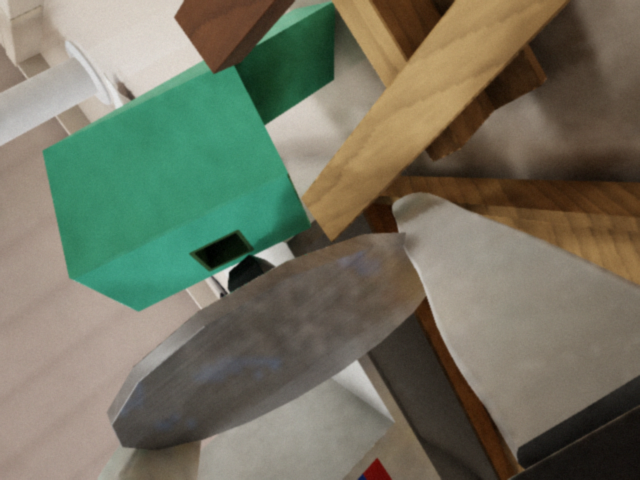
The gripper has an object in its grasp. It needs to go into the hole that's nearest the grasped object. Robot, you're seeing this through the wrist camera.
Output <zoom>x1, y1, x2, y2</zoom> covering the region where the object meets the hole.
<zoom>110, 180, 310, 380</zoom>
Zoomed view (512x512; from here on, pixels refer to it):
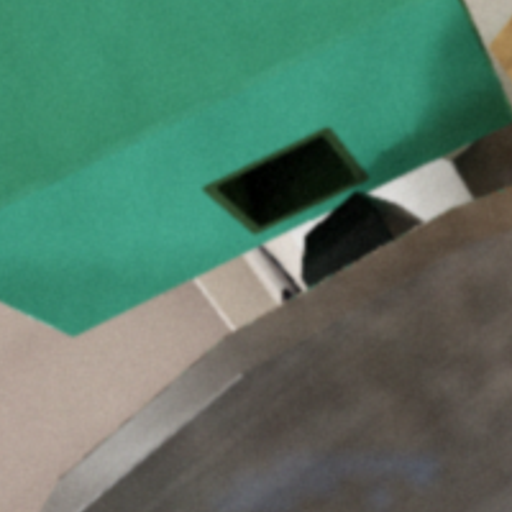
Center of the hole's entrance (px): (289, 183)
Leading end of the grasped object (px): (350, 218)
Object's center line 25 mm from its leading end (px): (470, 442)
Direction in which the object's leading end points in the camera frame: [-0.49, -0.75, 0.44]
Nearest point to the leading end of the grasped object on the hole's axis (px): (301, 211)
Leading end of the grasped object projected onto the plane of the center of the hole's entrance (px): (339, 190)
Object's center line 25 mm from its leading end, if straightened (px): (448, 456)
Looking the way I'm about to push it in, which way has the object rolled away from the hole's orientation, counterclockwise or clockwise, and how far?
Counterclockwise, 19°.
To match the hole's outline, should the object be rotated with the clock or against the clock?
with
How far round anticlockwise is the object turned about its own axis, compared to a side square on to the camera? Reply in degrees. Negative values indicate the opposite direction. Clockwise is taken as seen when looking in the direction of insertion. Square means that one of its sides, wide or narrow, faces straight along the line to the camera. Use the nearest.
26
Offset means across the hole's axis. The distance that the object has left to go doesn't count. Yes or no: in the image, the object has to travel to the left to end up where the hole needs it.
Yes
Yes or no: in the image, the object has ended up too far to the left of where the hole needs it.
No
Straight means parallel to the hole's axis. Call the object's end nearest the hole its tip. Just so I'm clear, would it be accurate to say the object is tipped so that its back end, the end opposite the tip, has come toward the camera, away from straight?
Yes
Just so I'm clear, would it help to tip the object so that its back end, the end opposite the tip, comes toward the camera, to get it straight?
No
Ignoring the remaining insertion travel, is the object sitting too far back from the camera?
Yes.
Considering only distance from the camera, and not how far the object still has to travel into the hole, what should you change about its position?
Move it closer to the camera
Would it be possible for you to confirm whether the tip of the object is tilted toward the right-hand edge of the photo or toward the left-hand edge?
It is tilted toward the left-hand edge.
